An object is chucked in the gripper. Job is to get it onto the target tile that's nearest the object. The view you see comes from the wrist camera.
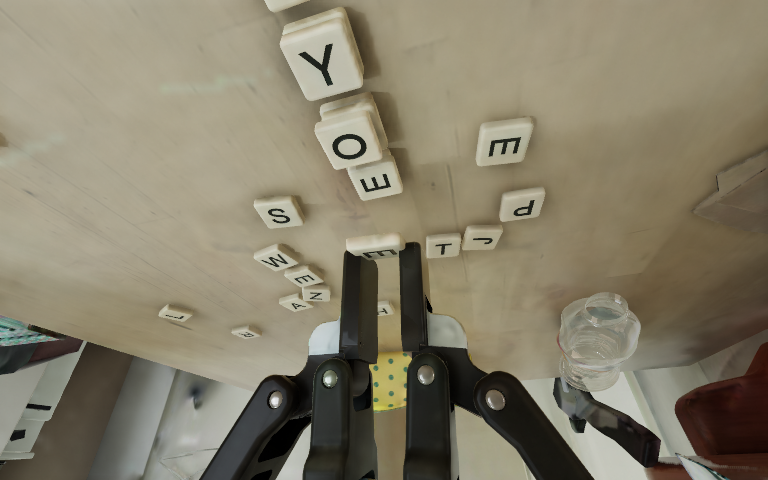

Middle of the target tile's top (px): [376, 183]
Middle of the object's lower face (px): [379, 241]
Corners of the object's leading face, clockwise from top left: [344, 238], [399, 230], [409, 245], [362, 250]
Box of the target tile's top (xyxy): [346, 161, 404, 202]
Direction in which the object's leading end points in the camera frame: [-0.06, -0.96, 0.28]
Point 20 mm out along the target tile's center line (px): [377, 221]
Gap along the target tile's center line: 29.4 mm
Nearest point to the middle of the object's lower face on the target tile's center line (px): [378, 242]
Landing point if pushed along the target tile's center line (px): [377, 182]

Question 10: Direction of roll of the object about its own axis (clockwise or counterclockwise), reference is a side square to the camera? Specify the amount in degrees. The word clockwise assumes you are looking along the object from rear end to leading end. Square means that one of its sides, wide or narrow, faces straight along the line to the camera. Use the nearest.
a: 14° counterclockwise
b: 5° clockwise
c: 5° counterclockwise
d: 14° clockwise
a

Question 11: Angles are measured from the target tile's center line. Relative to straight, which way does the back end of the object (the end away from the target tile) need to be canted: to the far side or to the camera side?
Camera side

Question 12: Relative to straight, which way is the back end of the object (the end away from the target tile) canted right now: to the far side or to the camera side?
Far side

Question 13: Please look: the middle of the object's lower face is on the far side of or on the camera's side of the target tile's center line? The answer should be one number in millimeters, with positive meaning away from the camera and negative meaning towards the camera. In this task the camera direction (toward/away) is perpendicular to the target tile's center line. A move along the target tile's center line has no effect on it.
-0.3

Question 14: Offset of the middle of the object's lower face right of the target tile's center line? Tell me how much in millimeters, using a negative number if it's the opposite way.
0.2
